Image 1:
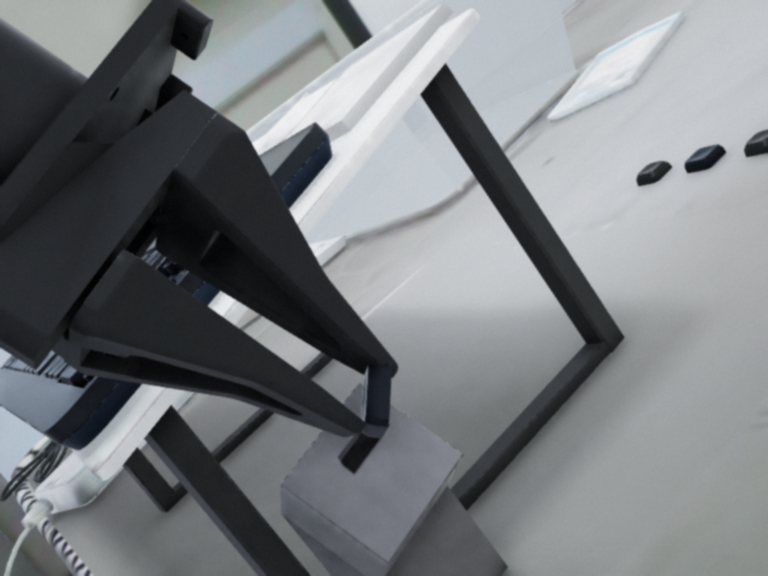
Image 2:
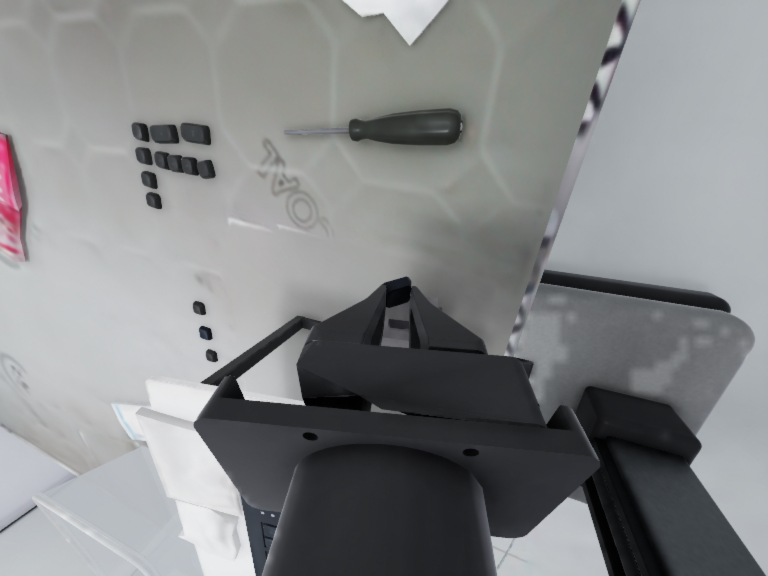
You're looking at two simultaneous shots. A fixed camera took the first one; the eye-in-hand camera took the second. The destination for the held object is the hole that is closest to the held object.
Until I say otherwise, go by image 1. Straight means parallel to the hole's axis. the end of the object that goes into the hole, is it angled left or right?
left
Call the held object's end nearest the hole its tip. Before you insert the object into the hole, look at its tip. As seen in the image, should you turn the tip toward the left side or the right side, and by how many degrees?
The right side, 3 degrees
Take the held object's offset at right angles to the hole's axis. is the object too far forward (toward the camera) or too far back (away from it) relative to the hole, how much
too far back, 2 mm
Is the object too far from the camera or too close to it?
Too far from the camera, by 2 mm.
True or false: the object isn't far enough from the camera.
False
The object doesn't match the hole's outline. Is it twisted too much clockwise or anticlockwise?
anticlockwise
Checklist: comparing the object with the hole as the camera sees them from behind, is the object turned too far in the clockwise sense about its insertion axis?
No
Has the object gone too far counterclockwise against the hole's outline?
Yes
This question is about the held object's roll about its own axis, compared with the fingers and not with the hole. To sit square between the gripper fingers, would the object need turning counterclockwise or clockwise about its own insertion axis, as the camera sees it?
Clockwise
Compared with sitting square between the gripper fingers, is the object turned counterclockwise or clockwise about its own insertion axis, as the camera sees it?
Counterclockwise
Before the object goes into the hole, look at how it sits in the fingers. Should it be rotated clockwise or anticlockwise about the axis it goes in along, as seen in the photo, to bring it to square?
It should be rotated clockwise.
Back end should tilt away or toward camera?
away
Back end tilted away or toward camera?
toward
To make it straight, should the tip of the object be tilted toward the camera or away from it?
The tip should be tilted 6° toward the camera.
